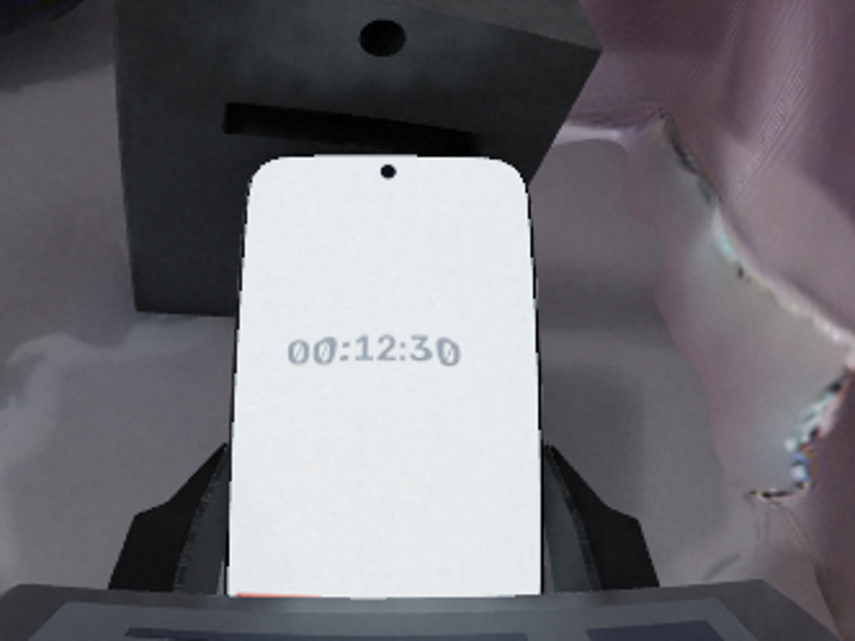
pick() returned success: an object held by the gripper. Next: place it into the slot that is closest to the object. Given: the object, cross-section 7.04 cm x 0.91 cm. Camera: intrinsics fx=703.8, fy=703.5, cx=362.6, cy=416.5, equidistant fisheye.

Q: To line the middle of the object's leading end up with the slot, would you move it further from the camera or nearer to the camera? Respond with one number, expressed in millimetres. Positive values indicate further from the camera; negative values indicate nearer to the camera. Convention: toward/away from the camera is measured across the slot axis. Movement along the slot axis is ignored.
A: 3.4
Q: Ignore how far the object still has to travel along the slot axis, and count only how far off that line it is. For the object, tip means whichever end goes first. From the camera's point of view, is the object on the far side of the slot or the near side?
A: The near side
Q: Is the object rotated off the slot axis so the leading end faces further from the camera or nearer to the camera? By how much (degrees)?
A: Nearer, 15.6°
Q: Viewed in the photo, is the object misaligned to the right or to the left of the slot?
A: Right
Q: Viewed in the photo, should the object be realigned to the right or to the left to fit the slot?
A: Left
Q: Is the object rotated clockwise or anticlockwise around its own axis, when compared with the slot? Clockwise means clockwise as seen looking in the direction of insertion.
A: Anticlockwise
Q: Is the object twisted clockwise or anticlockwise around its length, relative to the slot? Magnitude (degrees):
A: Anticlockwise, 13.7°
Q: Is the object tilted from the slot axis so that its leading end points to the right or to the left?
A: Right
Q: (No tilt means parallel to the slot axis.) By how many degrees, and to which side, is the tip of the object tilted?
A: 4.2° to the right
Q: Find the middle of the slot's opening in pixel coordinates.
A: (356, 131)
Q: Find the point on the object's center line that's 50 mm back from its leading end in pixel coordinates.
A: (387, 349)
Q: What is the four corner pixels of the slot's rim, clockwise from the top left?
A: (224, 101), (489, 135), (476, 163), (221, 133)
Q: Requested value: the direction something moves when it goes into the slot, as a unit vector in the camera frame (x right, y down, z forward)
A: [-0.04, -0.90, 0.44]
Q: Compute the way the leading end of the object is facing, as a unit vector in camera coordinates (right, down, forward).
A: [0.02, -0.98, 0.18]
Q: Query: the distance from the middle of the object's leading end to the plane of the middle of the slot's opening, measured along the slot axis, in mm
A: 16.4 mm
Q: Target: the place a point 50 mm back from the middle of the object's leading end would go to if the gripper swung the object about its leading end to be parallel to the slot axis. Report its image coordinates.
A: (402, 323)
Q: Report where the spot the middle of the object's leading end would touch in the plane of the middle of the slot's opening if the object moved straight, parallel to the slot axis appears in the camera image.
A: (384, 120)
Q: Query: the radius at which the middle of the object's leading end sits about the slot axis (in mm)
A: 8.3 mm
